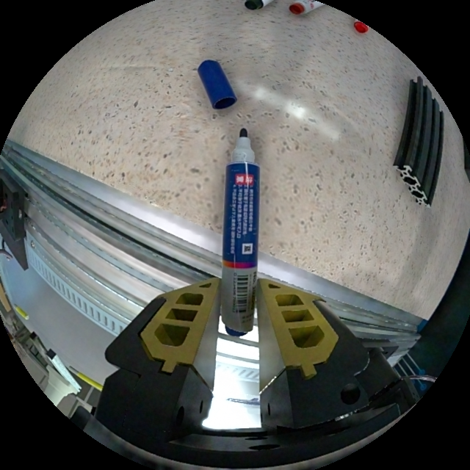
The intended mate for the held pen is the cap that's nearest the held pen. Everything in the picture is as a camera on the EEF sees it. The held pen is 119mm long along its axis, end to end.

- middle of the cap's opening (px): (224, 103)
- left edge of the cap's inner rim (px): (214, 107)
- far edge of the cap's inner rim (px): (226, 107)
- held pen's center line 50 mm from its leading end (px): (241, 215)
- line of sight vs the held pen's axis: 60 deg
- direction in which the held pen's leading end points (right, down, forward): [0.03, -0.99, -0.10]
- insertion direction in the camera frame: [-0.34, -0.90, -0.26]
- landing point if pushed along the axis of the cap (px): (231, 101)
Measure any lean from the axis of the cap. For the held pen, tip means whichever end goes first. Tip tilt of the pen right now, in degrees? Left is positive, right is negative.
-19°
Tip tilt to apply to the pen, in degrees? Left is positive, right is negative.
+19°
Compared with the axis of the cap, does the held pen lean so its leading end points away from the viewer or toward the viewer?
away
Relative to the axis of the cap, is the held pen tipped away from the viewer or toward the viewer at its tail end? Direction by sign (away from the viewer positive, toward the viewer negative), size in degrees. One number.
-14
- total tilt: 24 deg
